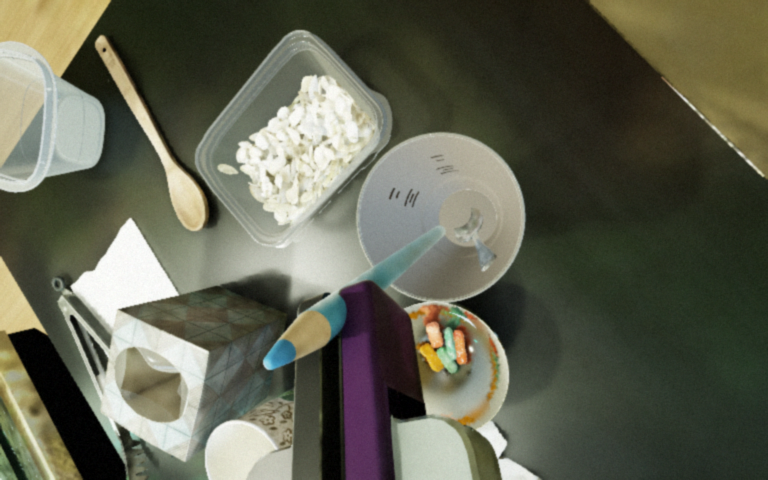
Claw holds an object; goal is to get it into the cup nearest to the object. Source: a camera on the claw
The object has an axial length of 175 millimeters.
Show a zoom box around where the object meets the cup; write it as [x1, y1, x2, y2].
[260, 90, 550, 380]
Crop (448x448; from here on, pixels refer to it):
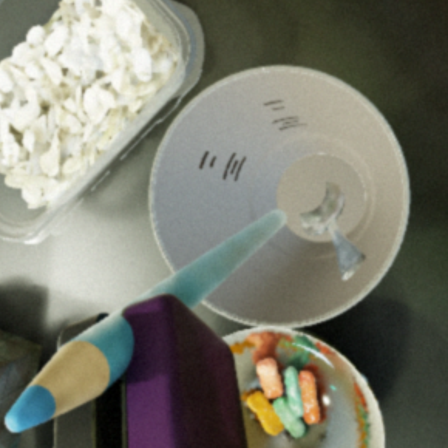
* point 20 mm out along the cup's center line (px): (259, 199)
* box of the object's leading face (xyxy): [268, 208, 287, 227]
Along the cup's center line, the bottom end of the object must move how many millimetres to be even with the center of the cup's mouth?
Hard to tell when looking along the axis: probably 0 to 24 mm. A look from the side would help.
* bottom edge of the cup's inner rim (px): (269, 324)
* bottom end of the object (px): (277, 218)
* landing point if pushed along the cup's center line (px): (279, 217)
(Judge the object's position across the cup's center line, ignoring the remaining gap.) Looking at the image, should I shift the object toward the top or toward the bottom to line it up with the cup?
Shift it toward the top of the image.
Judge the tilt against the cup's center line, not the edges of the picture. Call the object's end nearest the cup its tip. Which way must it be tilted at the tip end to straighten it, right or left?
right
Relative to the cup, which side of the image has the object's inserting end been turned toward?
Left
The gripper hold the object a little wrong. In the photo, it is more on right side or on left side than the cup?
Right side
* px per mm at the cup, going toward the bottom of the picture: 2.7
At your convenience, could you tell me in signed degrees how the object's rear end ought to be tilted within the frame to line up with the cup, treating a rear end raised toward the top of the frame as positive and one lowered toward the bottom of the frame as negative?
+4°
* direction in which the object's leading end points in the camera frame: [0.27, -0.13, 0.95]
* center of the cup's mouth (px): (270, 199)
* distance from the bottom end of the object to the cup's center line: 7.8 mm
